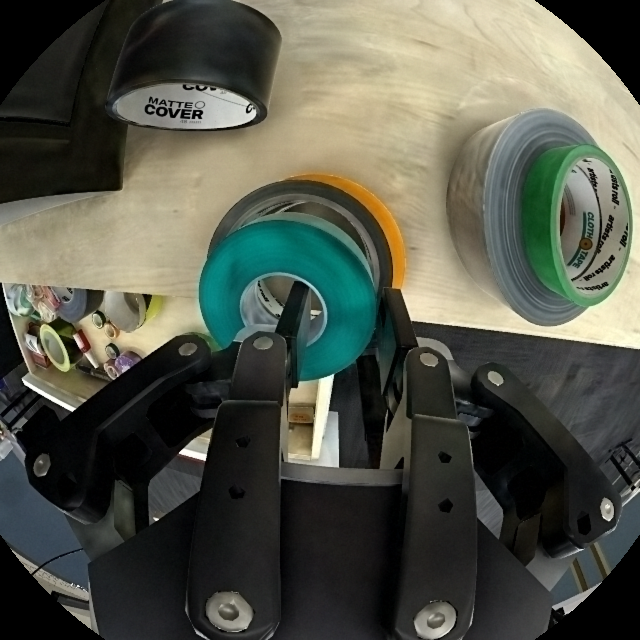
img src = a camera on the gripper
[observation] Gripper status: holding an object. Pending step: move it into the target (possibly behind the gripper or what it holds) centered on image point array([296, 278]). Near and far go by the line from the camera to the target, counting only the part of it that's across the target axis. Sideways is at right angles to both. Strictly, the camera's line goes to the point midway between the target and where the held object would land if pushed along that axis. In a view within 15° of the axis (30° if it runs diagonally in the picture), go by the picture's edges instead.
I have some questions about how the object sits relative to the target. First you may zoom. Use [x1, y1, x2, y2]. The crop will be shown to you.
[130, 120, 450, 440]
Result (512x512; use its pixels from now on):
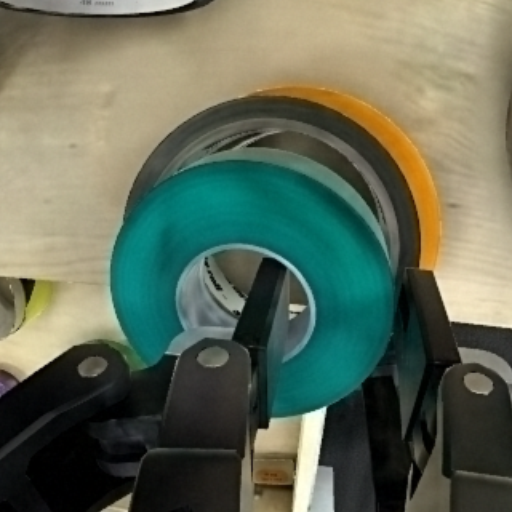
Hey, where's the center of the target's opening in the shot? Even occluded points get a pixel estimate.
[266, 253]
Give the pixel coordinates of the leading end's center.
[258, 276]
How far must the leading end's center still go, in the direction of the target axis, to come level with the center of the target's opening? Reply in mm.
11 mm
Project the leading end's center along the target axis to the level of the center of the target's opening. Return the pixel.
[263, 265]
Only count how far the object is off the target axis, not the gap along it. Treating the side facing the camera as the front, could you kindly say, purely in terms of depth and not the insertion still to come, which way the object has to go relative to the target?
Toward the front
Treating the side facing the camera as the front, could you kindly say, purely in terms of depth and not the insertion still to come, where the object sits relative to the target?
Behind it
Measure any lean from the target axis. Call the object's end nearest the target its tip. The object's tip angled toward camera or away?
toward
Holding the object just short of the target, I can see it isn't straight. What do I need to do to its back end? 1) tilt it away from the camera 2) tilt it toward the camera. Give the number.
2
